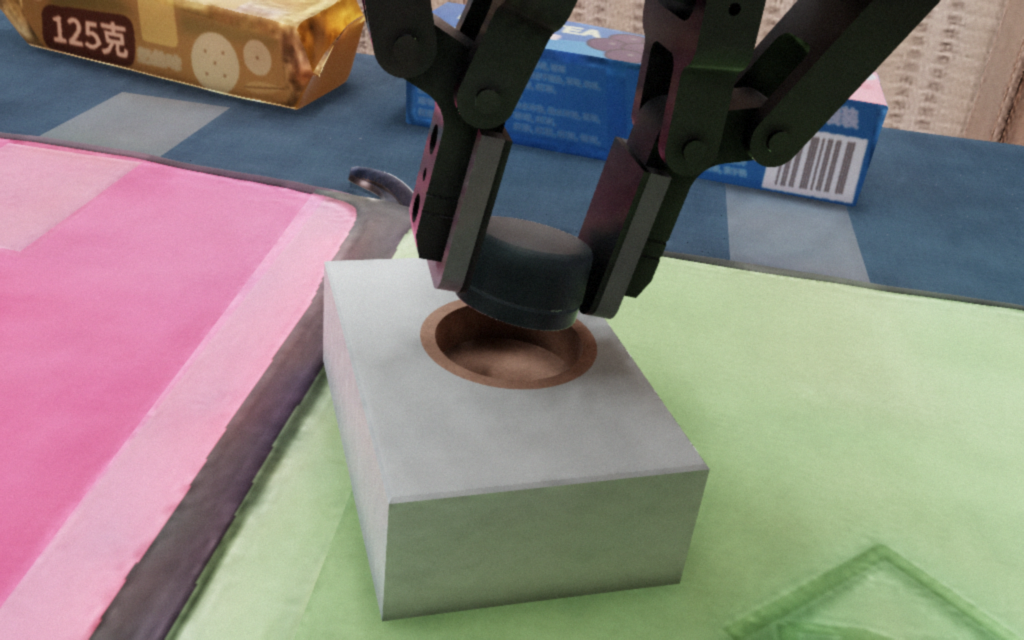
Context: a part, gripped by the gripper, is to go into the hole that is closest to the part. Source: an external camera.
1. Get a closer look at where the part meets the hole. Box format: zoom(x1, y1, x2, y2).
zoom(380, 140, 690, 450)
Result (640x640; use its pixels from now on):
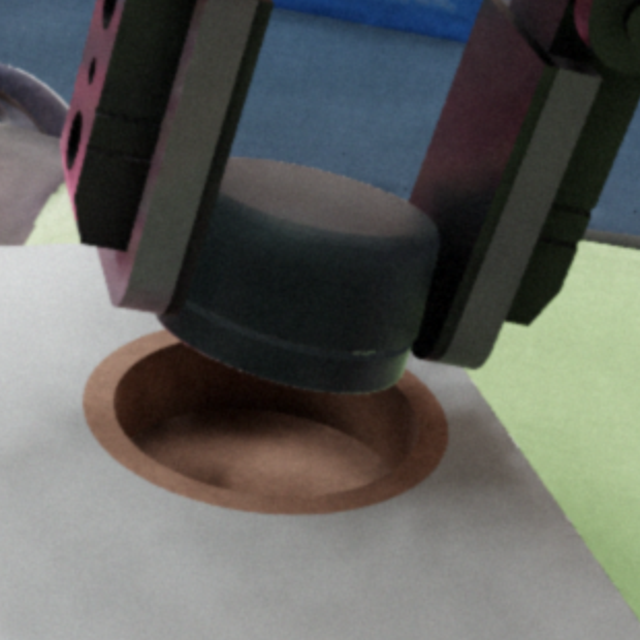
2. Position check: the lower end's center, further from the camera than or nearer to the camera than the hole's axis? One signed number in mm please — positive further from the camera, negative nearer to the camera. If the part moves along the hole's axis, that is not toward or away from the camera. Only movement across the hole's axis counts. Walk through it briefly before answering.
Lower end at [277, 344], hole at [266, 410]
Gap along the axis ≈ 8.6 mm
Pushed straight in, it lands at [269, 408]
Its miss has a component of 2.3 px further from the camera
Scale that way ≈ 4.49 px/mm
Offset = 2.3 / 4.49 = 0.5 mm
Answer: 0.5
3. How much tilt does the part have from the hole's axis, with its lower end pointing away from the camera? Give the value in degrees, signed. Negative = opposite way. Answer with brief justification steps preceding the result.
If it were straight, the part would be seen about 61° from end-on
It's seen about 72° from end-on
Its rear end leans 72 - 61 = 11° further from the camera, so its lower end points nearer to the camera
Answer: -11
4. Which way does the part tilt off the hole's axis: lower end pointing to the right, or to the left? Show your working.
Lower end at [277, 344]
10 mm back along its center line: [298, 261]
If it were straight, that would be at [287, 265]
The difference has a component of 11.3 px to the right
At about 9.01 px/mm, that's 11.3 / 9.01 = 1.3 mm
Its rear end leans asin(1.3 / 10) = 7° that way, so its lower end points to the left
Answer: Left
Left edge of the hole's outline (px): [114, 391]
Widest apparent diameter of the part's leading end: 258 px
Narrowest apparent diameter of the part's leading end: 80 px
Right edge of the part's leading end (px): [403, 375]
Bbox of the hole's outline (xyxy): [113, 335, 417, 496]
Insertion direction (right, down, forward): [-0.11, 0.86, 0.50]
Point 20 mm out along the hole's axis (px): [285, 256]
